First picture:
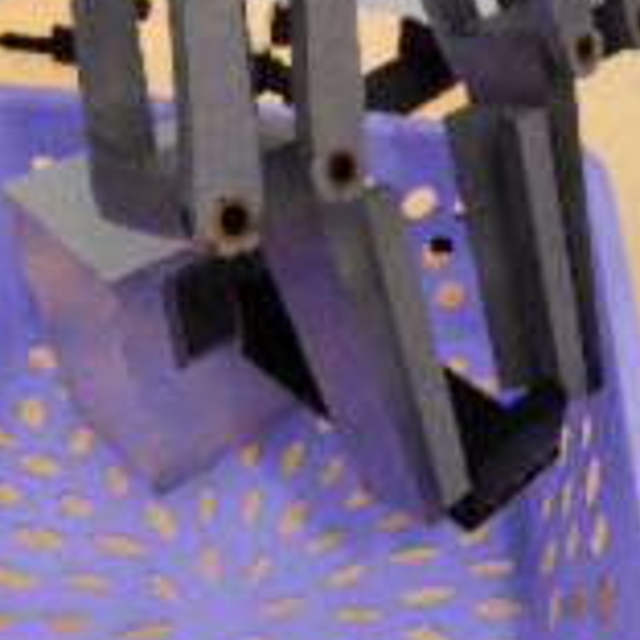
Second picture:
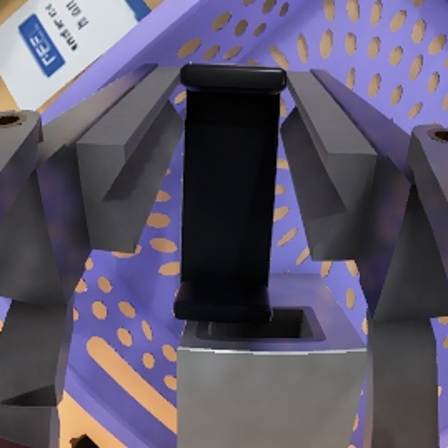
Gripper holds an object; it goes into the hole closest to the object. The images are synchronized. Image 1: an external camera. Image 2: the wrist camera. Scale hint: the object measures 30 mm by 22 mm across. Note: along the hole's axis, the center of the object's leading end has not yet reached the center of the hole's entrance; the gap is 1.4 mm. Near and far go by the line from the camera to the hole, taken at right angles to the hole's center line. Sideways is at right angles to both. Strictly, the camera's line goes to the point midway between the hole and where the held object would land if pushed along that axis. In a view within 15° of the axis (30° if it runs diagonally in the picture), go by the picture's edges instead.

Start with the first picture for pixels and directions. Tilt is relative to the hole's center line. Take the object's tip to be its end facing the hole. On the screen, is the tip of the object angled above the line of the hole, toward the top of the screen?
No
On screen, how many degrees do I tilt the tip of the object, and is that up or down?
2°, up
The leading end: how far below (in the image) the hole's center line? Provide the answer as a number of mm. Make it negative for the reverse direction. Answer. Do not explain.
-6
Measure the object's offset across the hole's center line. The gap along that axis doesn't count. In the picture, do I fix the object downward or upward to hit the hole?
Fix it downward in the picture.
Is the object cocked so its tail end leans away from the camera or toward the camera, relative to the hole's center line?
toward
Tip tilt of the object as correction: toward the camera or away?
As correction, the tip should be tilted 4° toward the camera.
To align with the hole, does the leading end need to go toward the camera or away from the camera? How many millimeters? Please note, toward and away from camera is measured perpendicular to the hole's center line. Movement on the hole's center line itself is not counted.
toward, 12 mm
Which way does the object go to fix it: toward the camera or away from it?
Toward the camera, 12 mm.
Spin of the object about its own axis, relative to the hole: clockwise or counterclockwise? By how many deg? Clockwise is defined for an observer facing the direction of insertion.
counterclockwise, 1 deg
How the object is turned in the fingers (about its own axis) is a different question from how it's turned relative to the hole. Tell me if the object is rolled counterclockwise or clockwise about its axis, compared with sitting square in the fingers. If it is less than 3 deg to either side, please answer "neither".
neither
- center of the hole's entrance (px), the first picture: [238, 291]
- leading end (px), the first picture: [284, 294]
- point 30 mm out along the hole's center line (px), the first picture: [325, 362]
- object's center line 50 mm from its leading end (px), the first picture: [431, 398]
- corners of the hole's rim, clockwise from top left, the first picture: [174, 282], [289, 225], [293, 299], [187, 358]
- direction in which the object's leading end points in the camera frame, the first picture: [-0.73, -0.48, 0.48]
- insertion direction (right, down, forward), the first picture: [-0.73, -0.54, 0.42]
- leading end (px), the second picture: [222, 308]
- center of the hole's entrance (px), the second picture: [259, 322]
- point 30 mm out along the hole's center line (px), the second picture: [265, 229]
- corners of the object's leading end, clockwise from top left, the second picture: [181, 291], [266, 296], [271, 326], [171, 321]
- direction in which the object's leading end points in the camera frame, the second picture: [-0.05, 1.00, 0.03]
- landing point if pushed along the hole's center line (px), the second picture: [222, 312]
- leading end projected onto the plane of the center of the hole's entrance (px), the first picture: [280, 291]
